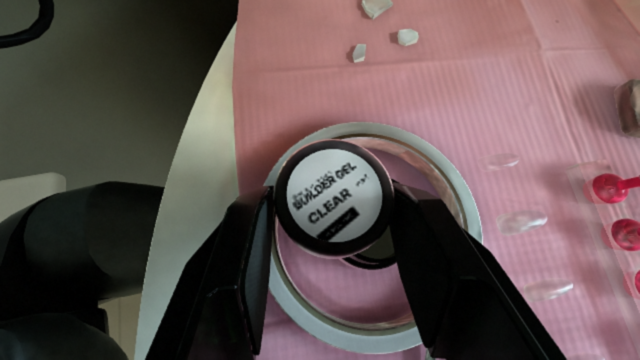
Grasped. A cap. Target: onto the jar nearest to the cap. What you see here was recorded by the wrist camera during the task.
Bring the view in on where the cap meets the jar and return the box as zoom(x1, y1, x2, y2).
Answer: zoom(180, 40, 460, 320)
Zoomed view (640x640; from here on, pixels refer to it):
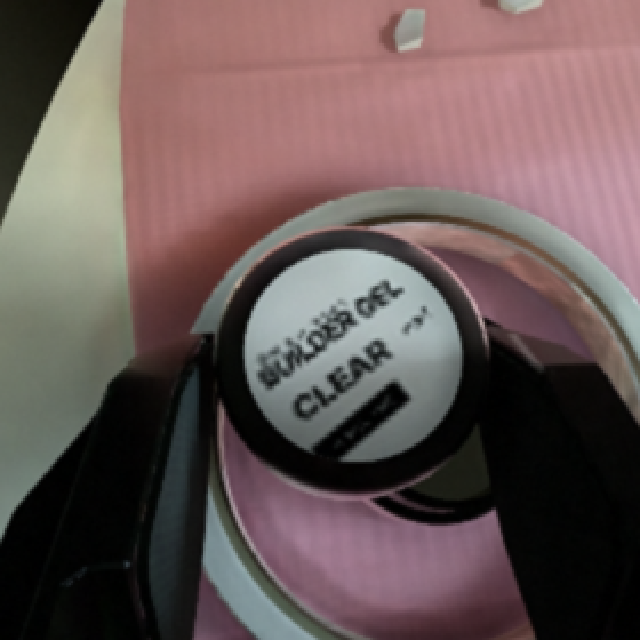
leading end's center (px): (346, 376)
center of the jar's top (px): (449, 404)
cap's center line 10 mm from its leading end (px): (351, 361)
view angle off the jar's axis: 16.2 degrees
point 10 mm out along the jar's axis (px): (465, 393)
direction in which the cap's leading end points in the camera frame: [-0.03, 0.29, 0.96]
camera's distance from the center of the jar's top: 11.0 cm
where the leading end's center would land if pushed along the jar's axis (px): (344, 381)

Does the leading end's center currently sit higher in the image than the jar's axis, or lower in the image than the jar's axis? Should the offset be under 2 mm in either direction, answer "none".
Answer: higher

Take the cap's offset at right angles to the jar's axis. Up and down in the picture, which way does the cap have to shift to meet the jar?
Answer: Down
